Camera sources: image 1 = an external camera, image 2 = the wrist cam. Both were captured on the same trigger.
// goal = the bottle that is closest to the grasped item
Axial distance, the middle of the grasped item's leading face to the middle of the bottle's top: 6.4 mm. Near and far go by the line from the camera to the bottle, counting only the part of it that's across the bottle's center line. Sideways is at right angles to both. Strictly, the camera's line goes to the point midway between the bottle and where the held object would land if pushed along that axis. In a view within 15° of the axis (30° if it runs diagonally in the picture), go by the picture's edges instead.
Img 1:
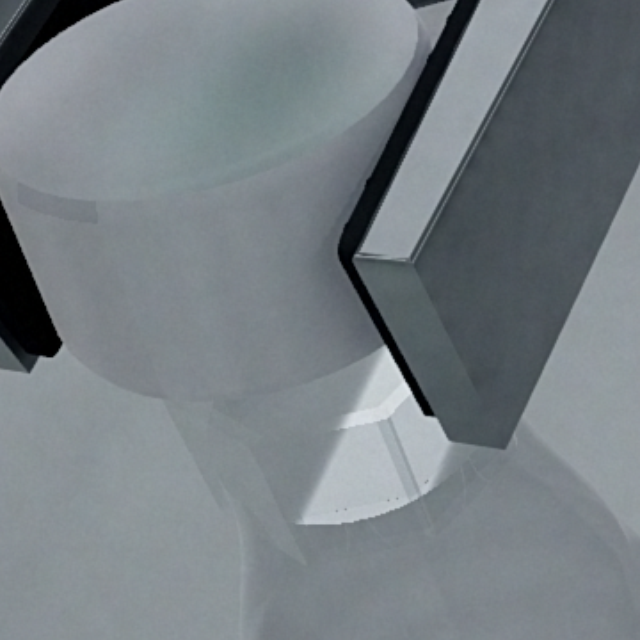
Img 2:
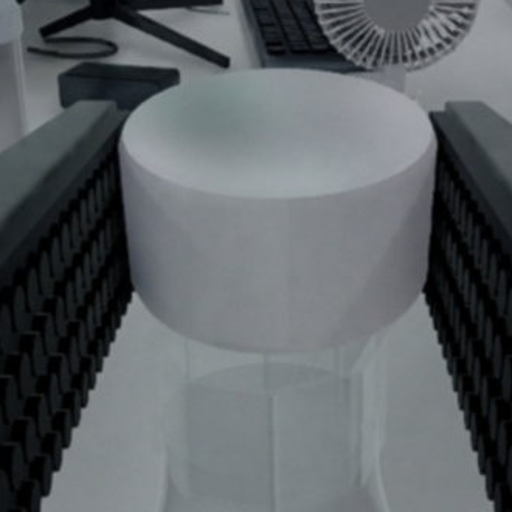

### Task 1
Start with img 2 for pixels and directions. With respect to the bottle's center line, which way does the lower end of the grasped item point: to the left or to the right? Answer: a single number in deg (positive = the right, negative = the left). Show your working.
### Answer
Lower end at [278, 277]
10 mm back along its center line: [278, 198]
If it were straight, that would be at [277, 193]
The difference has a component of 0.3 px to the right
At about 9.18 px/mm, that's 0.3 / 9.18 = 0.0 mm
Its tail end leans asin(0.0 / 10) = 0° that way
Answer: 0
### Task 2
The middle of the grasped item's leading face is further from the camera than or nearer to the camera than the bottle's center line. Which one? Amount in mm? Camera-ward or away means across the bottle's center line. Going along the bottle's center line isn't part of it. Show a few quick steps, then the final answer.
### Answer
Img 2: lower end at [278, 277], bottle at [265, 334]
Img 1: lower end at [267, 270], bottle at [318, 312]
Let g be the gap along the axis, d the offset away from img 2's camera, and s the offset to the right in img 2
s ≈ 1.6 mm
In img 2 it looks 6.5 mm out along the axis: 0.89 g + 0.45 d = 6.5
In img 1 it looks 4.6 mm out along the axis: 0.74 g - 0.51 d + 0.44 s = 4.6
Solving: g = 6.4 mm, d = 1.7 mm
Answer: 1.7 mm further
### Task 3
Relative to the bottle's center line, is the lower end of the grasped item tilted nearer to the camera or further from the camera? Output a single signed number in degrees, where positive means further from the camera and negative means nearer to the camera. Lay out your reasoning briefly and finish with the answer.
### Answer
Lower end at [278, 277]
10 mm back along its center line: [278, 198]
If it were straight, that would be at [277, 193]
The difference has a component of 4.1 px nearer to the camera
At about 3.16 px/mm, that's 4.1 / 3.16 = 1.3 mm
Its tail end leans asin(1.3 / 10) = 7° that way, so its lower end points further from the camera
Answer: +7
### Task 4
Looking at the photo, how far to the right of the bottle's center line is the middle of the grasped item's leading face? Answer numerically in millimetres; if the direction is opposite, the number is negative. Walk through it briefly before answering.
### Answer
Lower end at [278, 277], bottle at [265, 334]
Gap along the axis ≈ 6.4 mm
Pushed straight on, it lands at [279, 327]
Its miss has a component of 14.0 px to the right
Scale that way ≈ 8.67 px/mm
Offset = 14.0 / 8.67 = 1.6 mm
Answer: +1.6
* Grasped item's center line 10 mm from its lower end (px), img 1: [233, 166]
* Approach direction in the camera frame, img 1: [0.23, 0.70, 0.67]
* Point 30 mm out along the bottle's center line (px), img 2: [260, 74]
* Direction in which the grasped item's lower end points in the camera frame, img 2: [0.01, 0.83, 0.56]
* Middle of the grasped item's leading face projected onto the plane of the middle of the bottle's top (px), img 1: [292, 325]
